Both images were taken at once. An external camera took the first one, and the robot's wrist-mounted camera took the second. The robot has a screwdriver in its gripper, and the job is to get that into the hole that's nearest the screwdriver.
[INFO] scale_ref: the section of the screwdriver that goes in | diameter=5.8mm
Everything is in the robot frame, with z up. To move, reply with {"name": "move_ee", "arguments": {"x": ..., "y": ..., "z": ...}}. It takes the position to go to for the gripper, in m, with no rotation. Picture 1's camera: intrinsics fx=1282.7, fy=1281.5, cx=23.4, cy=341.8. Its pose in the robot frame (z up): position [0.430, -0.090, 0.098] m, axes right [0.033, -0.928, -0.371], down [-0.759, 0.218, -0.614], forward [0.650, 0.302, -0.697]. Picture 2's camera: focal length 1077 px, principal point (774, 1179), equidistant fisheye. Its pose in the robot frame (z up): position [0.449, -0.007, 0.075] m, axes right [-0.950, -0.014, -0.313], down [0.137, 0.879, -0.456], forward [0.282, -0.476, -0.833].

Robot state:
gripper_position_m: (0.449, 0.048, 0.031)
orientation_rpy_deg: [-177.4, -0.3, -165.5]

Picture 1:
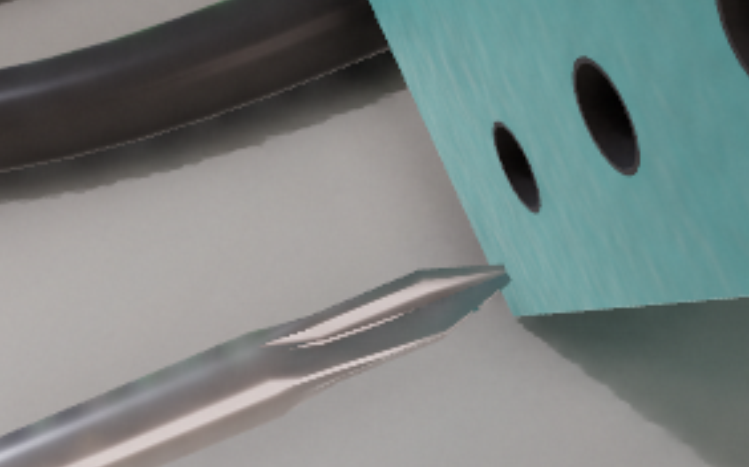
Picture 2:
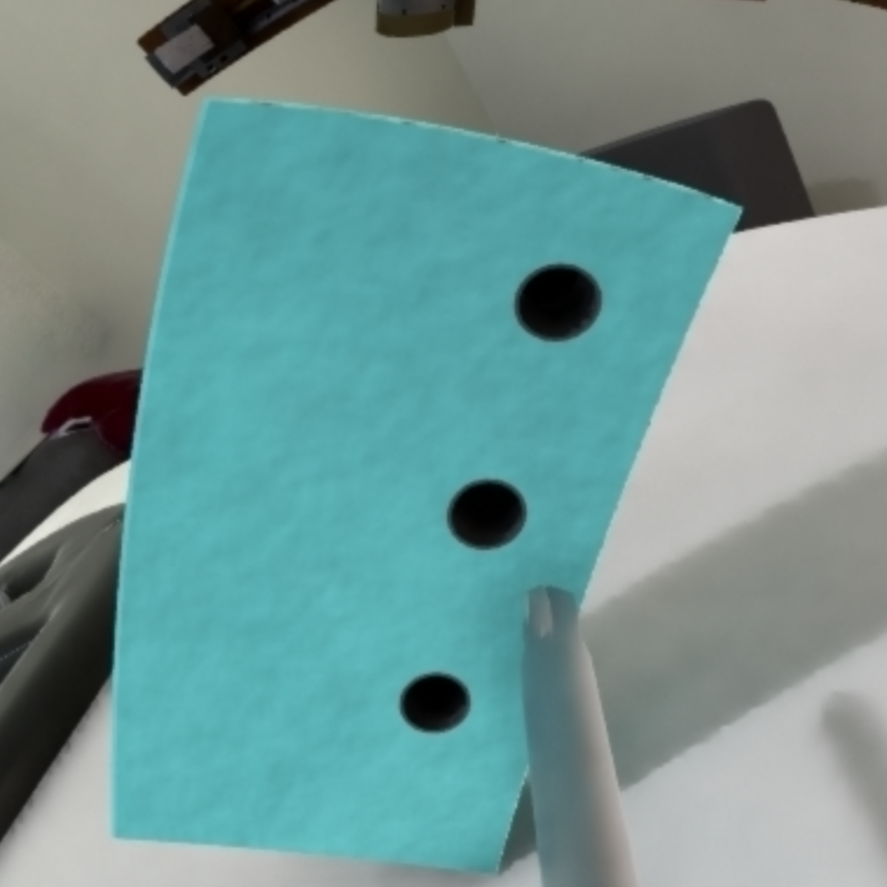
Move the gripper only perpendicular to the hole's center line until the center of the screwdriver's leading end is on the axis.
{"name": "move_ee", "arguments": {"x": 0.451, "y": 0.049, "z": 0.038}}

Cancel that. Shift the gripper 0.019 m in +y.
{"name": "move_ee", "arguments": {"x": 0.449, "y": 0.067, "z": 0.031}}
